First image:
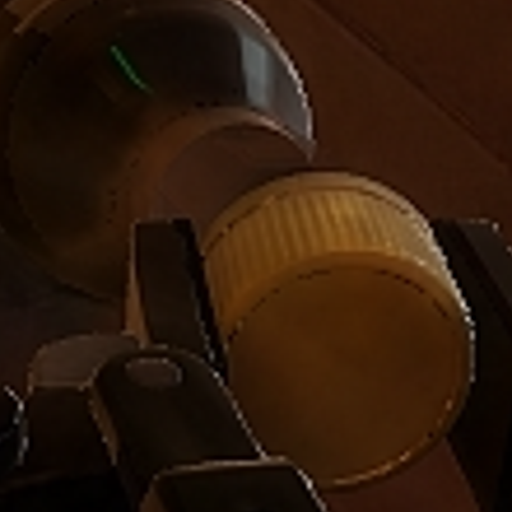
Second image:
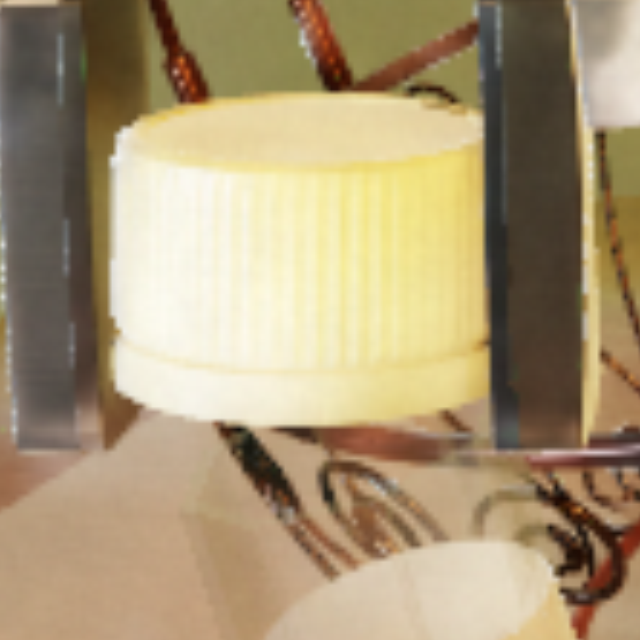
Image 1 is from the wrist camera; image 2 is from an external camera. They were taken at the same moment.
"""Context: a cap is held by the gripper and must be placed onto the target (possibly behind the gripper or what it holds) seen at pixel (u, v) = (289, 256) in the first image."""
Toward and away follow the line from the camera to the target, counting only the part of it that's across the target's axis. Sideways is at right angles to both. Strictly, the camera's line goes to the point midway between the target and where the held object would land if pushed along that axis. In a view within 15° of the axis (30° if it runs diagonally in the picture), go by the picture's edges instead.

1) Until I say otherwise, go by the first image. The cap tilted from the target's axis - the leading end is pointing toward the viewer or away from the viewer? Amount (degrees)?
7 degrees away

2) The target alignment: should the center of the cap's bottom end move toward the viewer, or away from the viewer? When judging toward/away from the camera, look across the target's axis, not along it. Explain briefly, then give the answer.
The first image: leading end at (313, 297), target at (289, 256)
The second image: leading end at (315, 367), target at (341, 445)
Let g be the gap along the axis, d the offset away from the first image's camera, and s the offset downward in the first image
s ≈ 2.0 mm
In the first image it looks 5.5 mm out along the axis: 0.51 g + 0.86 d - 0.01 s = 5.5
In the second image it looks 6.6 mm out along the axis: 0.93 g + 0.29 d + 0.21 s = 6.6
Solving: g = 5.7 mm, d = 3.0 mm
Final answer: Toward

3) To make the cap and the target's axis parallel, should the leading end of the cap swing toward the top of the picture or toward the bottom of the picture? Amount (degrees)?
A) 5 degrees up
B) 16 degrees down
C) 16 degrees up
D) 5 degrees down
B
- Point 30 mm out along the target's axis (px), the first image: (399, 346)
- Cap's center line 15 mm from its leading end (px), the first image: (332, 359)
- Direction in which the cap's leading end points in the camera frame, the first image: [0.04, -0.46, 0.89]
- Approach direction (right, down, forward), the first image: [-0.22, -0.33, 0.92]
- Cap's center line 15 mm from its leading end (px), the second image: (314, 188)
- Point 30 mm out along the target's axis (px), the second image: (232, 106)
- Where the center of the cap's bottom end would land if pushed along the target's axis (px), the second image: (335, 430)
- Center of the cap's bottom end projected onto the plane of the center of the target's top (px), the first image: (295, 281)
